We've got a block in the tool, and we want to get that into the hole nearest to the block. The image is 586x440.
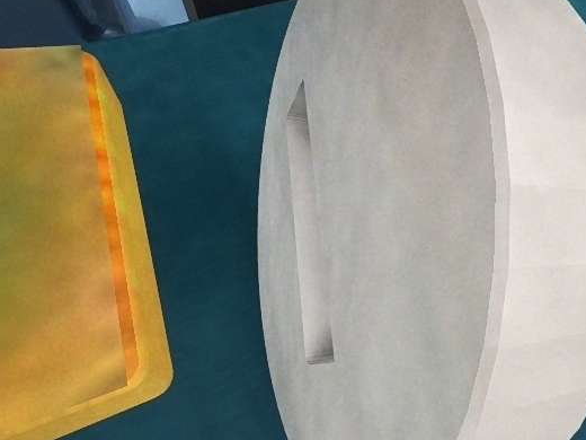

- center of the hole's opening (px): (304, 213)
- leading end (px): (135, 199)
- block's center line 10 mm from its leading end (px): (70, 213)
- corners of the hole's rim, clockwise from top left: (303, 77), (334, 362), (306, 365), (285, 118)
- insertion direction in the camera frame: [0.90, 0.03, 0.44]
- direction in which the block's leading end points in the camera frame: [0.89, -0.25, 0.38]
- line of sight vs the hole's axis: 72 degrees
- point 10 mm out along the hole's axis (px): (263, 212)
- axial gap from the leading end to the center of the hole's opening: 35.1 mm
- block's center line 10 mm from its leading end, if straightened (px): (67, 197)
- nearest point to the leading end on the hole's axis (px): (139, 209)
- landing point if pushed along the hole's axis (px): (315, 205)

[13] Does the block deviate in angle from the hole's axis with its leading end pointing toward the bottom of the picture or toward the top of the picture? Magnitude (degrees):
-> up, 16 degrees

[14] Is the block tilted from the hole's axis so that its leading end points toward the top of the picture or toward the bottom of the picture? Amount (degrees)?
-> up, 16 degrees

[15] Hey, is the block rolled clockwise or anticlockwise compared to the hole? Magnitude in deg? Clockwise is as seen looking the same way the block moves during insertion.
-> anticlockwise, 11 degrees

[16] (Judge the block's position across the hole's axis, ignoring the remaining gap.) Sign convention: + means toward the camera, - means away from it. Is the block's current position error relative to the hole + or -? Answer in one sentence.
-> The error is +.

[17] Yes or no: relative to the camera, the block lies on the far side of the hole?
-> No

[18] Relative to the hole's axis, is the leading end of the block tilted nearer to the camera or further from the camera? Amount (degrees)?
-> nearer, 3 degrees

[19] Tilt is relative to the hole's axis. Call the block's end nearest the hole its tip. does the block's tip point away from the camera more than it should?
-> no

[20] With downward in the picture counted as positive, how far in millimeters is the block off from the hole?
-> -2.0 mm
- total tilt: 17 degrees
